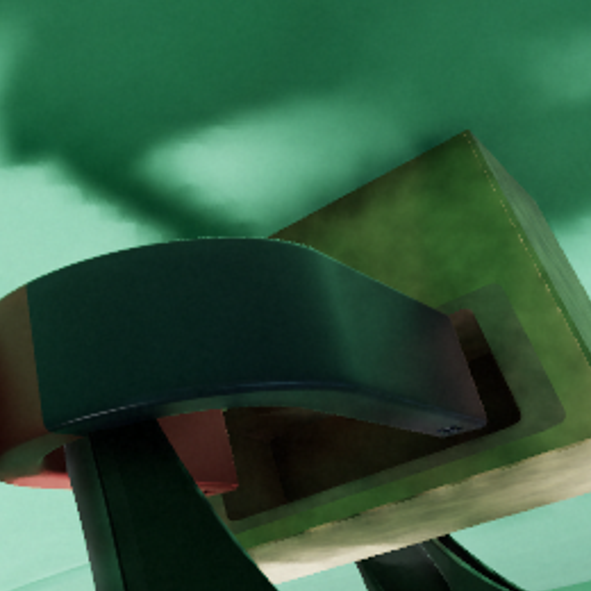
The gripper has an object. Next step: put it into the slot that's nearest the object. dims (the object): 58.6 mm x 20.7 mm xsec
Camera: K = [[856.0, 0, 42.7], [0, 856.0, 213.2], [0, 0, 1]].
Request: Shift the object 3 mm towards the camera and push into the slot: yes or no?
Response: No. Swing the object's tail end 3.8° up in the image and 2.5° away from the camera, pivoting on its leading end. Twist it 5.3° counterclockwise, as seen from its tail end. Then make that move, and push it straight in.
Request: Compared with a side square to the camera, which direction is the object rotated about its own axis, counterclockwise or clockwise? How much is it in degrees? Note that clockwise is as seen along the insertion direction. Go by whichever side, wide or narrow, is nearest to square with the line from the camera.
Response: 26.2° counterclockwise
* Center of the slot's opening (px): [342, 421]
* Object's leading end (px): [318, 412]
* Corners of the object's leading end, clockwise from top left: [183, 401], [450, 313], [492, 426], [203, 498]
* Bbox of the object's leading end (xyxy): [183, 313, 492, 498]
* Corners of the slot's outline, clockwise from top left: [202, 420], [470, 305], [525, 421], [228, 524]
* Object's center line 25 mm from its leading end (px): [252, 398]
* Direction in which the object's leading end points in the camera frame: [0.68, 0.26, 0.69]
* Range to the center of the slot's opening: 17.9 cm
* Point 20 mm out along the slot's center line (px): [291, 402]
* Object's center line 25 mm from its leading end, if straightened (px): [250, 387]
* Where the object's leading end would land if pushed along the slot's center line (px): [326, 415]
